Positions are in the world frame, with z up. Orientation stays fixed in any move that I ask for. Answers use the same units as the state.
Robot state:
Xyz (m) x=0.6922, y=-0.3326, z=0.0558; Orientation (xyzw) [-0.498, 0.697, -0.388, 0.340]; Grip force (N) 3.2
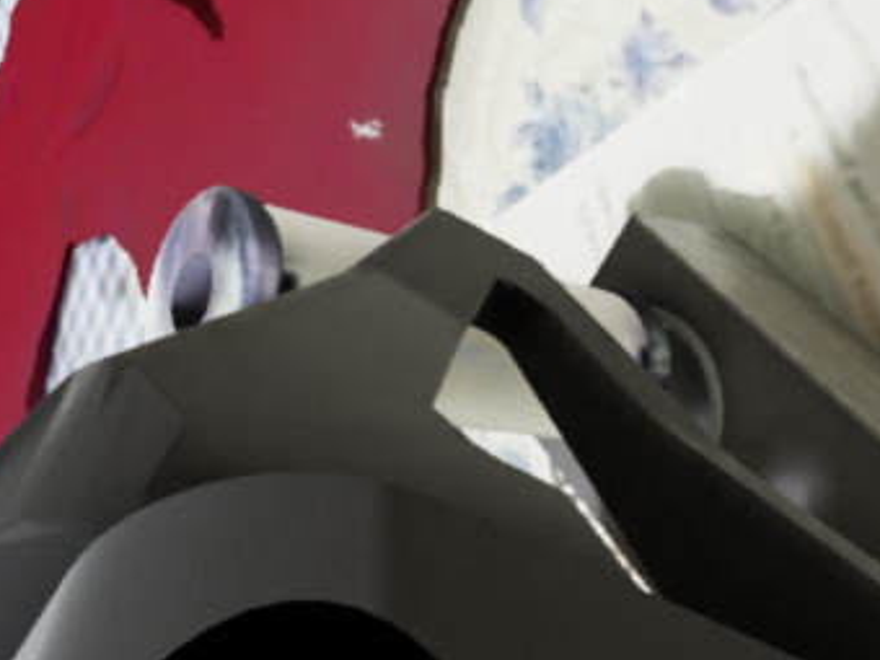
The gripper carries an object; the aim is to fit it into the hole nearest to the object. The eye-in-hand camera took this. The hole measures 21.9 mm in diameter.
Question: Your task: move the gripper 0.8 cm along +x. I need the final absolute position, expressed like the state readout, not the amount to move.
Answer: x=0.7002, y=-0.3326, z=0.0558
